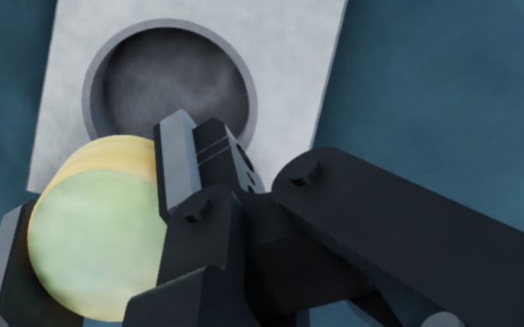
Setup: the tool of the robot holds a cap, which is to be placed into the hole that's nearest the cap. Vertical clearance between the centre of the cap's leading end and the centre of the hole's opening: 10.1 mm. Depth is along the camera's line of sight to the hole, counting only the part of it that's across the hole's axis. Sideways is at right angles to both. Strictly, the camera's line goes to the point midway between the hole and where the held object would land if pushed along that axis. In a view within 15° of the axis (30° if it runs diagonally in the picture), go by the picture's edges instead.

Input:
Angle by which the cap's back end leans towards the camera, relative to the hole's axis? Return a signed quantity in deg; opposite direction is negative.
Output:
2.4

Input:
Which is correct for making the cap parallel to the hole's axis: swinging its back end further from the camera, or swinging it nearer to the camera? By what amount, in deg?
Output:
2.4° further

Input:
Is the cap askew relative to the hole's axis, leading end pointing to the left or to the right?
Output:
Left

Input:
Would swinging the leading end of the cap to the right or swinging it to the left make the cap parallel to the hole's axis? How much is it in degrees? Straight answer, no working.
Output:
2.6° right

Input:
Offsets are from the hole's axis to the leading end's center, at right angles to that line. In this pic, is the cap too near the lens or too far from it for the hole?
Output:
Too far
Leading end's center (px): [125, 207]
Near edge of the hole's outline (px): [208, 38]
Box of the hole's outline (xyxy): [90, 27, 248, 182]
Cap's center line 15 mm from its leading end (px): [114, 235]
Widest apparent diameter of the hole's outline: 161 px
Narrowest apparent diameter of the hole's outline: 153 px
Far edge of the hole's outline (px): [129, 171]
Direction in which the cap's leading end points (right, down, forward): [0.10, -0.18, 0.98]
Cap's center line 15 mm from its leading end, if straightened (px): [109, 235]
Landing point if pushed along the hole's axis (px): [135, 190]
